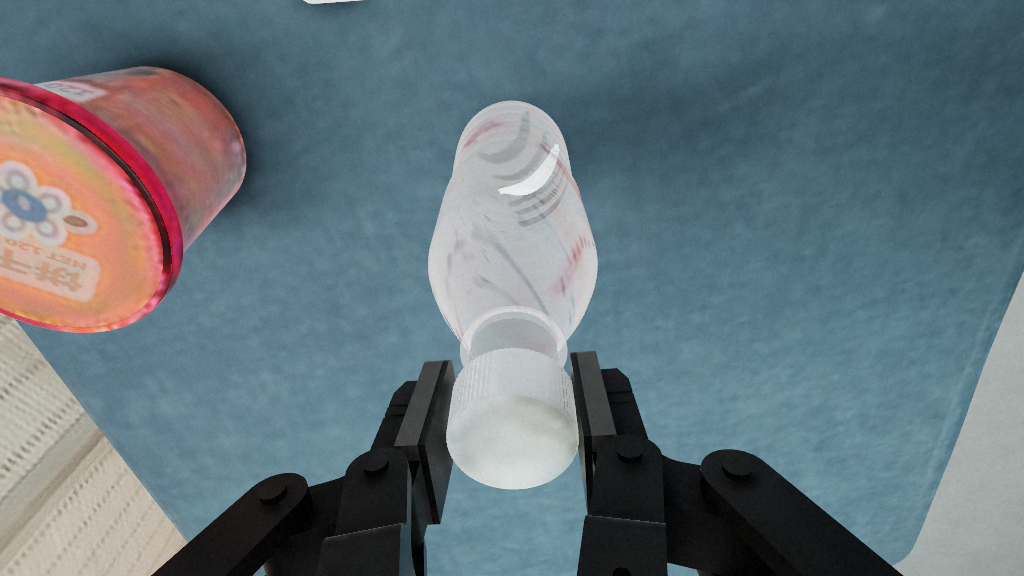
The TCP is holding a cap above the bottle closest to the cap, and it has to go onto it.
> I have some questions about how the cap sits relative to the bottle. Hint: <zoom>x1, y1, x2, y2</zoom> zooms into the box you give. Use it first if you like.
<zoom>380, 270, 590, 480</zoom>
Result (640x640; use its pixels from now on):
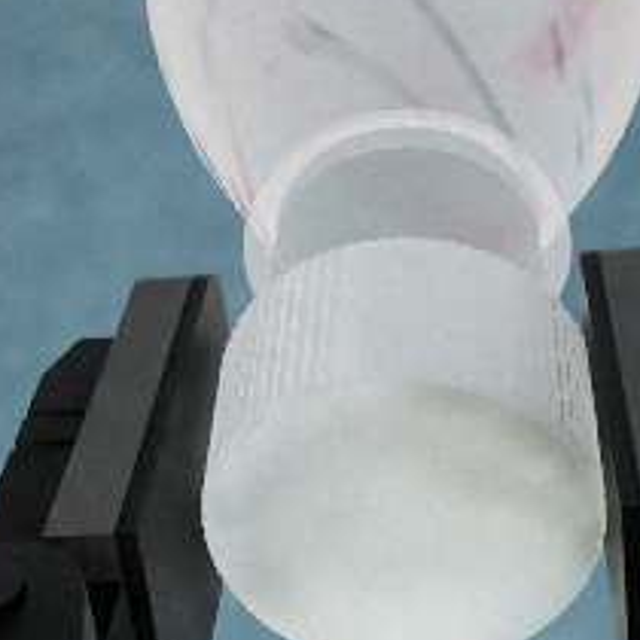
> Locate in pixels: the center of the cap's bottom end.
[407, 386]
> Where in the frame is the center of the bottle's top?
[407, 257]
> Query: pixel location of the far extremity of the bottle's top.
[408, 381]
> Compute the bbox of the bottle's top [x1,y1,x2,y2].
[243, 121, 570, 379]
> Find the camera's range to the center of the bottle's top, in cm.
16.3 cm
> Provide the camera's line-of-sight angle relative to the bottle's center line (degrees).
38 deg
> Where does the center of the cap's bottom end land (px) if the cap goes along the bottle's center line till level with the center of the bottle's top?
[406, 258]
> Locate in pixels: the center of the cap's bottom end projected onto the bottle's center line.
[408, 385]
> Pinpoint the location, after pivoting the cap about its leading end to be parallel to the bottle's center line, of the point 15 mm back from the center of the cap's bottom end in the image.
[408, 516]
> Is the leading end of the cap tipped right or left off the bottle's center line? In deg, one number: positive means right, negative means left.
1
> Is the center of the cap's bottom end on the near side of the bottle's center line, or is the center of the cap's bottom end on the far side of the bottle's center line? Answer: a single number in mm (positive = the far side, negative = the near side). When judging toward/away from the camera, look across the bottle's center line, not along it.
0.2
